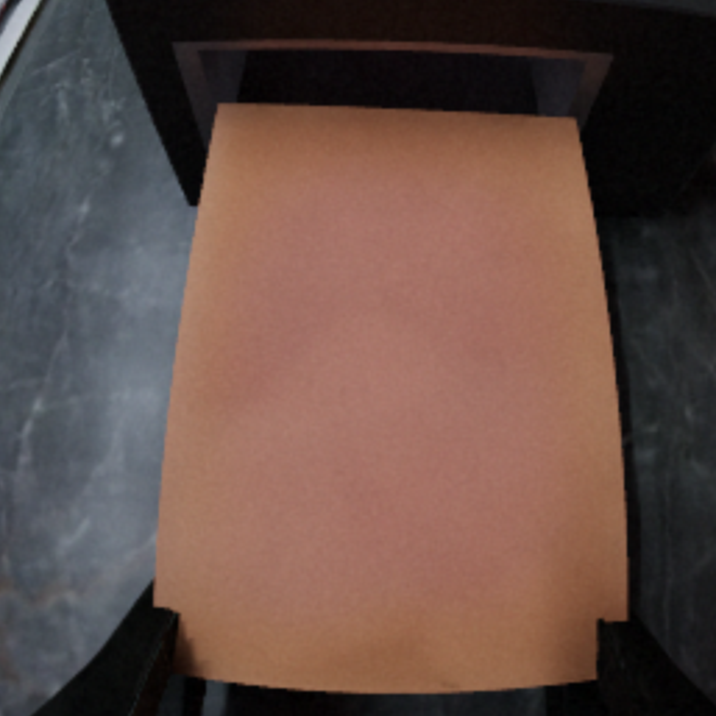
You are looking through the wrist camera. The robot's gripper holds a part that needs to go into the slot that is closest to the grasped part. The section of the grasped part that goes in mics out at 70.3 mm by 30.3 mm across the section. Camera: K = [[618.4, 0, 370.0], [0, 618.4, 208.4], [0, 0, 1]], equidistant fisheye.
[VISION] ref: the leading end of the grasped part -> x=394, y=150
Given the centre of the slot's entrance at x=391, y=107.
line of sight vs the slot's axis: 49.5°
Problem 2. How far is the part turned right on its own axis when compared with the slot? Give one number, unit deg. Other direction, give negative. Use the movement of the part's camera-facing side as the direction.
0.4
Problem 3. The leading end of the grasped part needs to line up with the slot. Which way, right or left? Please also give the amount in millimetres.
left, 0.8 mm
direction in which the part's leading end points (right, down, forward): [0.03, -0.88, 0.48]
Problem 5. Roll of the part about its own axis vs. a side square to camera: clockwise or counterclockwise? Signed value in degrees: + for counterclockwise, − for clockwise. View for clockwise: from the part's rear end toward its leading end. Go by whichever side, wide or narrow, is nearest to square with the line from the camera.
-2.6
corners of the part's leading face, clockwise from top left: x=217, y=102, x=575, y=115, x=538, y=193, x=241, y=183
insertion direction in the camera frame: [0.02, -0.86, 0.52]
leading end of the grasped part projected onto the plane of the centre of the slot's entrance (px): x=394, y=138
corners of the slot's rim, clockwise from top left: x=196, y=48, x=588, y=60, x=547, y=161, x=226, y=152
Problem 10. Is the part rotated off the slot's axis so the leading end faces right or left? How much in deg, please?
right, 0.3°
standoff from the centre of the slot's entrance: 3.4 mm
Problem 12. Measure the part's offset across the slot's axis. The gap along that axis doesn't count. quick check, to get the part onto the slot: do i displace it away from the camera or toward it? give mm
toward the camera, 10.0 mm
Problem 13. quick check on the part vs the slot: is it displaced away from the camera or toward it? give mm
away from the camera, 10.0 mm
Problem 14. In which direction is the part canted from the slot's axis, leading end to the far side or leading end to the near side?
near side
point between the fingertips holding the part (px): x=387, y=569
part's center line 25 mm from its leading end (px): x=393, y=259
